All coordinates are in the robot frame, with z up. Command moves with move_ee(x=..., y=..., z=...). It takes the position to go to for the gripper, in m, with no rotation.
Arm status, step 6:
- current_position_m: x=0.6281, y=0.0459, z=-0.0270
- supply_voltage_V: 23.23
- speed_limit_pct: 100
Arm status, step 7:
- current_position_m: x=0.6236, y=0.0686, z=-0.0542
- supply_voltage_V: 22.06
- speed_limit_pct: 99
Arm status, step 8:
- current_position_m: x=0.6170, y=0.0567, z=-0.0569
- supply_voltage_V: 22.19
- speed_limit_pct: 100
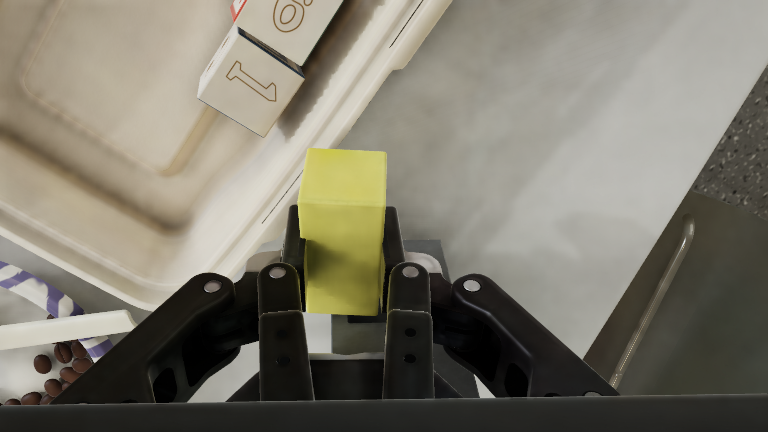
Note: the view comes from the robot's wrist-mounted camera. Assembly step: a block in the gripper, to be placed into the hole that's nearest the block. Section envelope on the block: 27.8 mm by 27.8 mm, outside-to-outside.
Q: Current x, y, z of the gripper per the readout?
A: x=0.6170, y=0.0567, z=-0.0569
